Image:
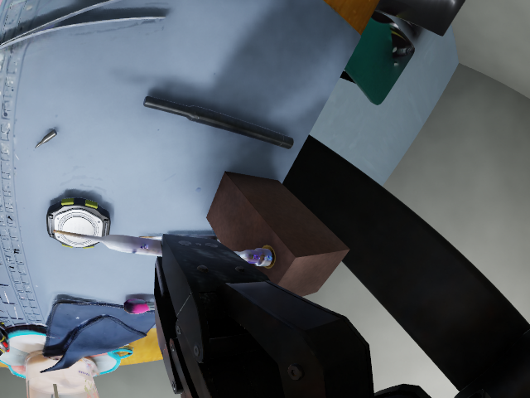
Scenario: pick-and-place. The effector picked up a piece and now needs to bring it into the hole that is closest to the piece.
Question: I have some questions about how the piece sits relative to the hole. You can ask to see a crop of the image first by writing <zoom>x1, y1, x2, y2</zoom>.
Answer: <zoom>220, 190, 320, 290</zoom>
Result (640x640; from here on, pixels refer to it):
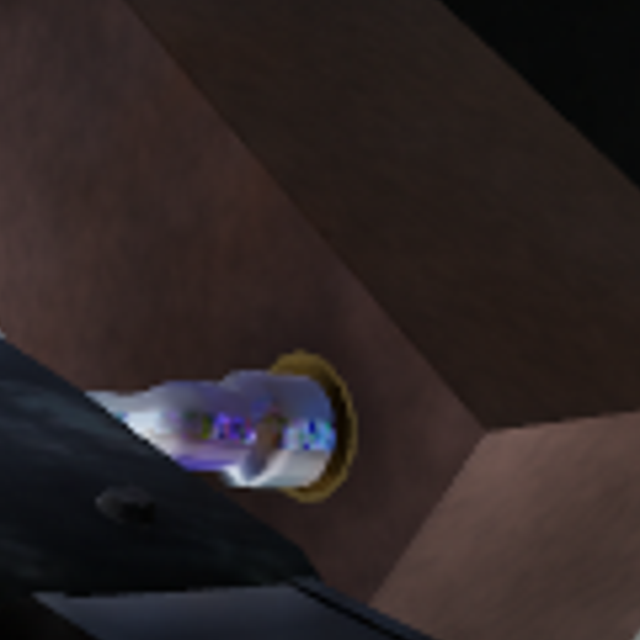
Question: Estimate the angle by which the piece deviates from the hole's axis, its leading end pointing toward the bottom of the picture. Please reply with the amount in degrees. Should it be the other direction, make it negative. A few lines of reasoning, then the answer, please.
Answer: Leading end at (297, 432)
10 mm back along its center line: (208, 427)
If it were straight, that would be at (211, 440)
The difference has a component of 13.2 px toward the top of the picture
At about 11.28 px/mm, that's 13.2 / 11.28 = 1.2 mm
Its rear end leans asin(1.2 / 10) = 7° that way, so its leading end points toward the bottom of the picture
Answer: +7
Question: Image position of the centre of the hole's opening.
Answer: (302, 426)
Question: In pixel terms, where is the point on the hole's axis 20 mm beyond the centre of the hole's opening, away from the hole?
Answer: (127, 442)
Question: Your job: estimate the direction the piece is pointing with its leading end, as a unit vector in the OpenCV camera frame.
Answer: [0.77, 0.18, 0.61]
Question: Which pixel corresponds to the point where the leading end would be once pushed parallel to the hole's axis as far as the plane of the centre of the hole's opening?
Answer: (317, 430)
